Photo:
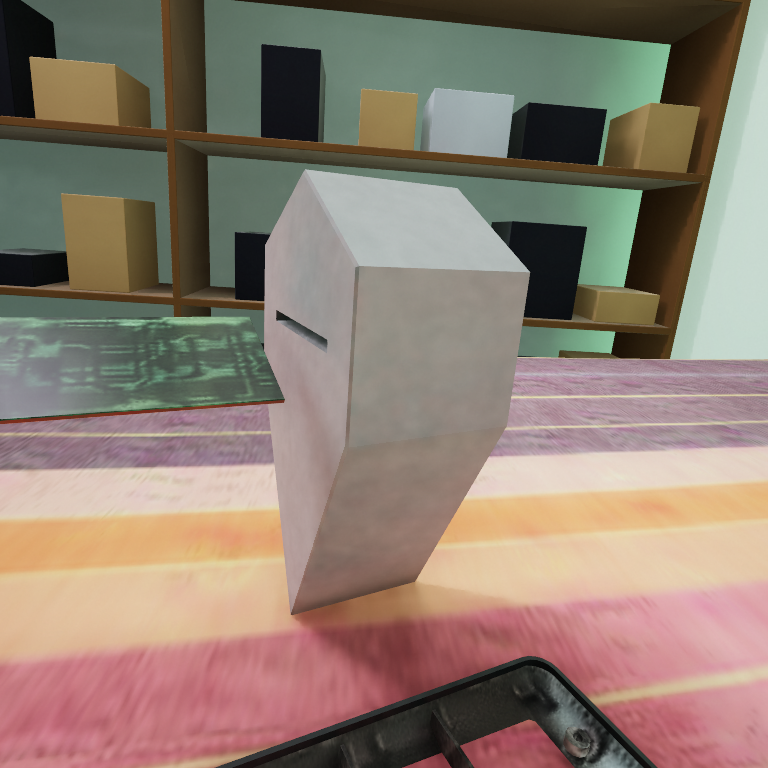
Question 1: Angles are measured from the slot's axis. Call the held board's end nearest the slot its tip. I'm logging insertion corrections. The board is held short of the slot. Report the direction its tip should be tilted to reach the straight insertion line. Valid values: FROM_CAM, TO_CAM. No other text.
FROM_CAM
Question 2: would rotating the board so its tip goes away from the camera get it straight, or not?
yes
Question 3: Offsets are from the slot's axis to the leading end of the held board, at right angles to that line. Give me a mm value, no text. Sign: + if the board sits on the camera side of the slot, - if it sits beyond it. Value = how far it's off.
2.0
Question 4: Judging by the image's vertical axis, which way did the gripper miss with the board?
Down
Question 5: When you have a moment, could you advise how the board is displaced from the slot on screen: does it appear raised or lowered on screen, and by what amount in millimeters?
Lowered, 6.7 mm
